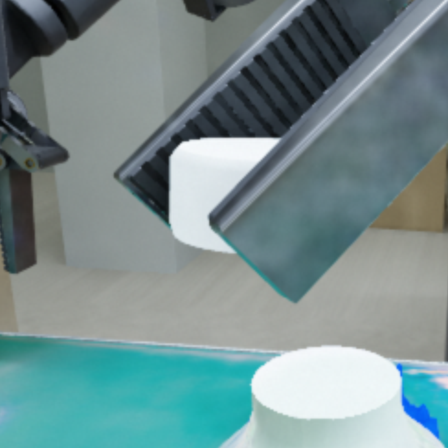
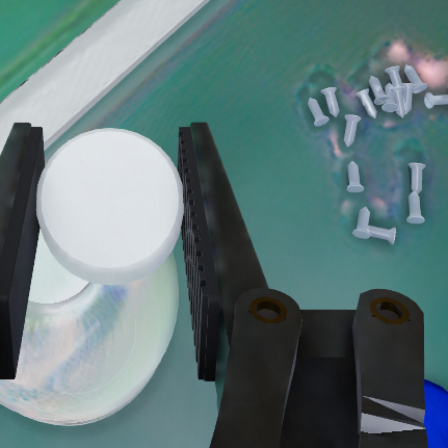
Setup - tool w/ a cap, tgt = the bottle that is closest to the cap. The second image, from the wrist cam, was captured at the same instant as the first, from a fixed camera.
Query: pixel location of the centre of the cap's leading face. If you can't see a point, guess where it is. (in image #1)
(263, 230)
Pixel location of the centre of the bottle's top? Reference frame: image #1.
(327, 379)
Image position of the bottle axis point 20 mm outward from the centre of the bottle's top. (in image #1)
(327, 288)
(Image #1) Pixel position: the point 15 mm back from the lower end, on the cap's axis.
(264, 158)
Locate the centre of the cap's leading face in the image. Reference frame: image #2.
(110, 212)
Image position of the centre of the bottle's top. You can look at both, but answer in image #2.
(48, 248)
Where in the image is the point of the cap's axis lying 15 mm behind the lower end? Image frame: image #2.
(109, 199)
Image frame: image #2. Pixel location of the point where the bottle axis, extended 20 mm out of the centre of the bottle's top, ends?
(40, 232)
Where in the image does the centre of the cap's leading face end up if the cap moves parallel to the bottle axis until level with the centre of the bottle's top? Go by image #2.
(114, 237)
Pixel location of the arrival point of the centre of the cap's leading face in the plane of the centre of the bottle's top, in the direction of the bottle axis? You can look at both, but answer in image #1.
(267, 350)
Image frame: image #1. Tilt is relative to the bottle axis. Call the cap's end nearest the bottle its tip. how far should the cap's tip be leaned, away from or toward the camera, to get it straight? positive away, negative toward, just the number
+2.3°
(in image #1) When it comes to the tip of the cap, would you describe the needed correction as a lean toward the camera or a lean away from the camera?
Away
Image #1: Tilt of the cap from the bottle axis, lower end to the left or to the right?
left
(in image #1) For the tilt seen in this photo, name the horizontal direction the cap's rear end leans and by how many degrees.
Right, 1.8°
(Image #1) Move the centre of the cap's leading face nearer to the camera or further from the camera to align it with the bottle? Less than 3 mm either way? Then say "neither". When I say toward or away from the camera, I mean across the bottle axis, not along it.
nearer
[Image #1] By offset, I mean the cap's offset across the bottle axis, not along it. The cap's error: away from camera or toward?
Away from the camera.
